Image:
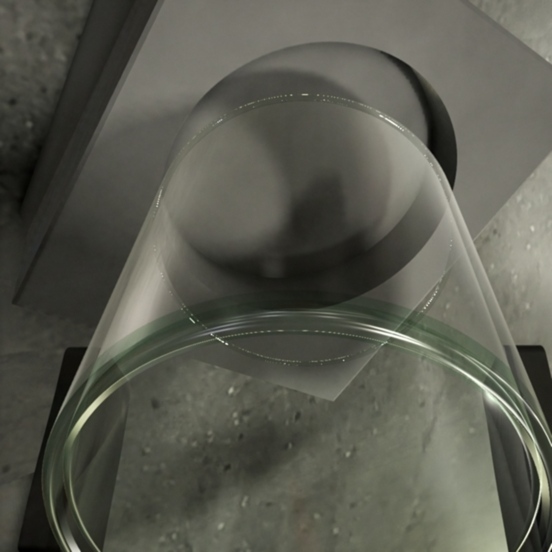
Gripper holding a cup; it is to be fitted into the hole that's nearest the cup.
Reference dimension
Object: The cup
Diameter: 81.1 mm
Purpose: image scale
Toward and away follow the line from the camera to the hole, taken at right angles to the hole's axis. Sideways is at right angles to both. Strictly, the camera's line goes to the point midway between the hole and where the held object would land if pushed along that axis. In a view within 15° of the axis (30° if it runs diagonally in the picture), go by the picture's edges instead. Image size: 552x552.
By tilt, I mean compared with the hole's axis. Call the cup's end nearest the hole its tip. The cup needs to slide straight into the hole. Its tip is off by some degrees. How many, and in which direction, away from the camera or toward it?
12 degrees, away from the camera.
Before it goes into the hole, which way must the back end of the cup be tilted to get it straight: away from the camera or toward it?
The back end must be tilted 12° away from the camera.
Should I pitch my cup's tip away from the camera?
No.
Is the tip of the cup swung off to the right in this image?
Yes.
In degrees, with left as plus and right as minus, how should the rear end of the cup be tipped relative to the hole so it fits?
-10°
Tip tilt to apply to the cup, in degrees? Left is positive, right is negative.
+10°
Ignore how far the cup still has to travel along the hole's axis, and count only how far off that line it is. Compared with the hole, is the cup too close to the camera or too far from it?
Too far
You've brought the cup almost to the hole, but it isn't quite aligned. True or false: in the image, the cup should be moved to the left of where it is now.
False
